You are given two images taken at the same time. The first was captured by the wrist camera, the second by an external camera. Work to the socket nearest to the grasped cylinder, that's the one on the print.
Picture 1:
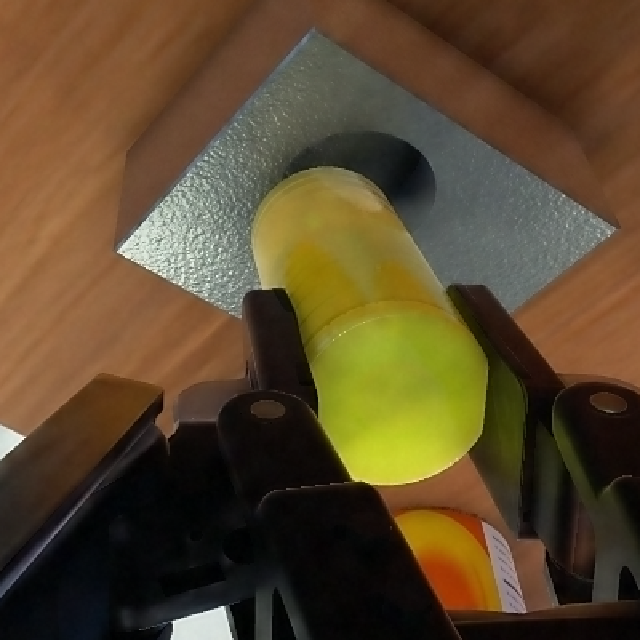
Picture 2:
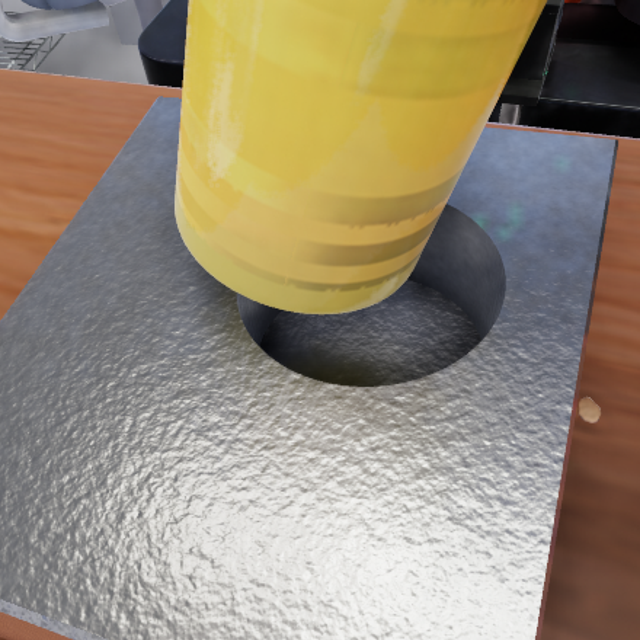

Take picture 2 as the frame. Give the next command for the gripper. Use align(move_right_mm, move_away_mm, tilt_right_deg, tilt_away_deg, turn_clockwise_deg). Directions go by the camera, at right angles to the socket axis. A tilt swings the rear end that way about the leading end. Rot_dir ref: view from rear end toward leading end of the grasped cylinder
align(7.7, -4.9, -18, 0, 0)
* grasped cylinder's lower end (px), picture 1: (322, 233)
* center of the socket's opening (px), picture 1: (356, 194)
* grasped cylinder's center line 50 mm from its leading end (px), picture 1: (379, 365)
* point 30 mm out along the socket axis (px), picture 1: (374, 299)
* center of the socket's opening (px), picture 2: (367, 277)
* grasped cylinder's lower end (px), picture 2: (298, 222)
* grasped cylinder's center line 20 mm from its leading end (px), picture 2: (343, 58)
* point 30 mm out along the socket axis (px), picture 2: (364, 20)
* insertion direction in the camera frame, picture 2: [0.14, 0.53, 0.84]
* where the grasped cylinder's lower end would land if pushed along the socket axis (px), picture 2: (302, 254)
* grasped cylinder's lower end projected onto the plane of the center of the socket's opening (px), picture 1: (320, 217)
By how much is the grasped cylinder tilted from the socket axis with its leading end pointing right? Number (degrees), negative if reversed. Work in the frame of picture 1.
-8
